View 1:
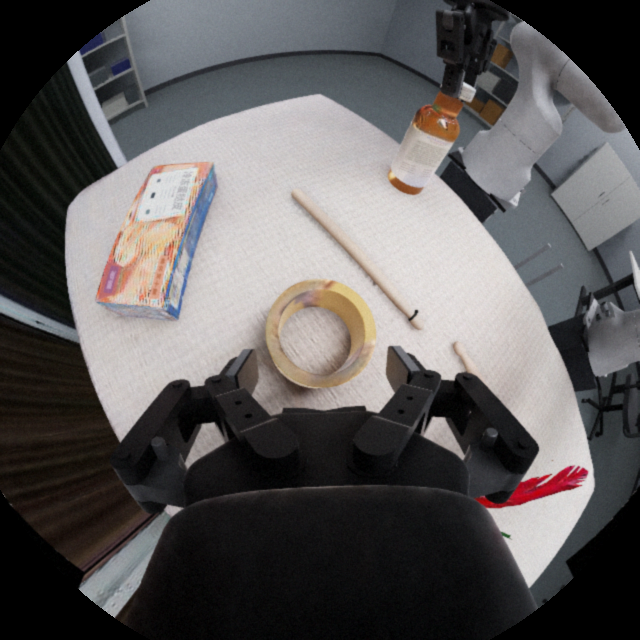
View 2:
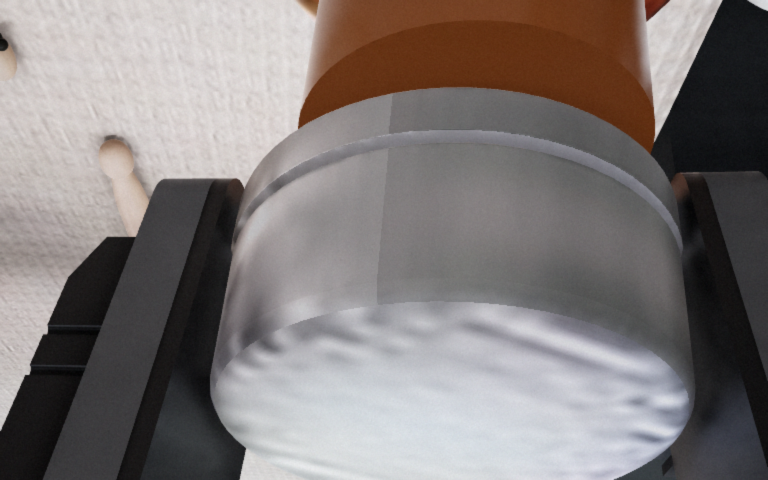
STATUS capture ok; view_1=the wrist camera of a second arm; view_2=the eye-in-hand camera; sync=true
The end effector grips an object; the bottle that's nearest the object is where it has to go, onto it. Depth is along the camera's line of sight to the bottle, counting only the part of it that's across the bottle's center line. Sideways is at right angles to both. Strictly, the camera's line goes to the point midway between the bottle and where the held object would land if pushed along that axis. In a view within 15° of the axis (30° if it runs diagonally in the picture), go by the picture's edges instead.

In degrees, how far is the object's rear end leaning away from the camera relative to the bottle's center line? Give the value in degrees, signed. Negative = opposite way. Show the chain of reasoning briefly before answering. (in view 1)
If it were straight, the object would be seen about 78° from end-on
It's seen about 80° from end-on
Its rear end leans 80 - 78 = 2° farther from the camera, so its leading end points closer to the camera
Final answer: 2
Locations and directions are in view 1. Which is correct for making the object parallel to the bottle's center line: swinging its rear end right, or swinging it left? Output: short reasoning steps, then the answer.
Leading end at (455, 94)
10 mm back along its center line: (458, 88)
If it were straight, that would be at (459, 88)
The difference has a component of 0.6 px left
At about 0.86 px/mm, that's 0.6 / 0.86 = 0.7 mm
Its rear end leans asin(0.7 / 10) = 4° that way, so its leading end points right
Final answer: right
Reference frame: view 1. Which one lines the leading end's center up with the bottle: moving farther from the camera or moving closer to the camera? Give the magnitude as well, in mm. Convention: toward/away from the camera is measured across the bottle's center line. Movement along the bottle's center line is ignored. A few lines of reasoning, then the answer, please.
View 1: leading end at (455, 94), bottle at (451, 98)
View 2: leading end at (453, 240), bottle at (472, 148)
Let g be the gap along the axis, d the offset away from view 1's camera, and s the offset to the right in view 1
s ≈ 2.3 mm
In view 1 it looks 7.7 mm out along the axis: 0.97 g + 0.22 d = 7.7
In view 2 it looks -1.7 mm across the axis (right is positive): 0.94 d + 0.33 s = -1.7
Solving: g = 8.5 mm, d = -2.6 mm
Final answer: 2.6 mm farther
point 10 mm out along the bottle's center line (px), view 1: (454, 92)
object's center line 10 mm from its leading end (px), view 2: (453, 332)
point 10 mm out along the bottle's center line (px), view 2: (472, 236)
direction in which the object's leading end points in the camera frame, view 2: [0.05, -0.81, 0.58]
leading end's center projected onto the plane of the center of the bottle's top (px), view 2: (455, 167)
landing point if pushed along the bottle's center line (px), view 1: (453, 99)
